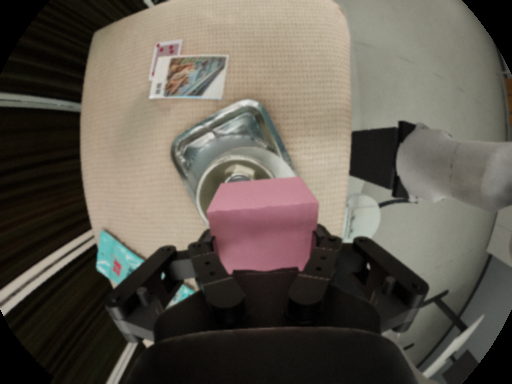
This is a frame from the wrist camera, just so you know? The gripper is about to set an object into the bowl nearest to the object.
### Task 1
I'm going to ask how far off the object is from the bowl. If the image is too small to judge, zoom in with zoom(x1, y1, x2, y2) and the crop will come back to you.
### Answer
zoom(150, 70, 370, 290)
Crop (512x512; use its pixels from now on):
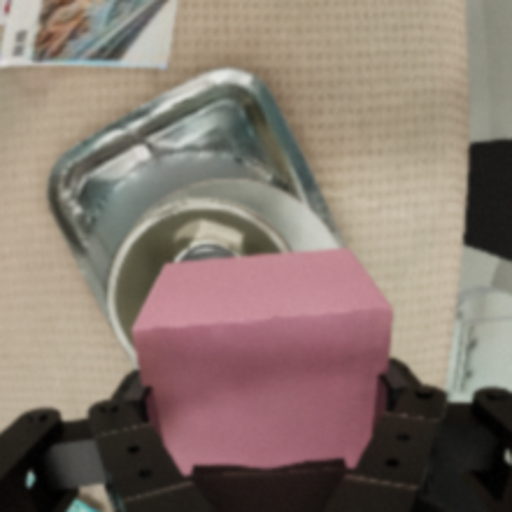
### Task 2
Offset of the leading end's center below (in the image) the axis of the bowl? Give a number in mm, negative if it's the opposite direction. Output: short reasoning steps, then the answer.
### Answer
Leading end at (261, 337), bowl at (203, 300)
Gap along the axis ≈ 118.5 mm
Pushed straight in, it lands at (254, 275)
Its miss has a component of 24.7 px up in the image
Scale that way ≈ 1.47 px/mm
Offset = 24.7 / 1.47 = 16.8 mm
So: -16.8
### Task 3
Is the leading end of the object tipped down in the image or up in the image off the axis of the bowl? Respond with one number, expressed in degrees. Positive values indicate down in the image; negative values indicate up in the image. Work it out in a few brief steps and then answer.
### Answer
Leading end at (261, 337)
50 mm back along its center line: (266, 412)
If it were straight, that would be at (267, 393)
The difference has a component of 20.0 px down in the image
At about 2.86 px/mm, that's 20.0 / 2.86 = 7.0 mm
Its tail end leans asin(7.0 / 50) = 8° that way, so its leading end points up in the image
So: -8
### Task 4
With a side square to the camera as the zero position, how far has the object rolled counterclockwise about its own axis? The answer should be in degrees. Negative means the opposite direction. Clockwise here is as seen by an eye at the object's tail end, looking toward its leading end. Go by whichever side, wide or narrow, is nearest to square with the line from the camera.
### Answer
0
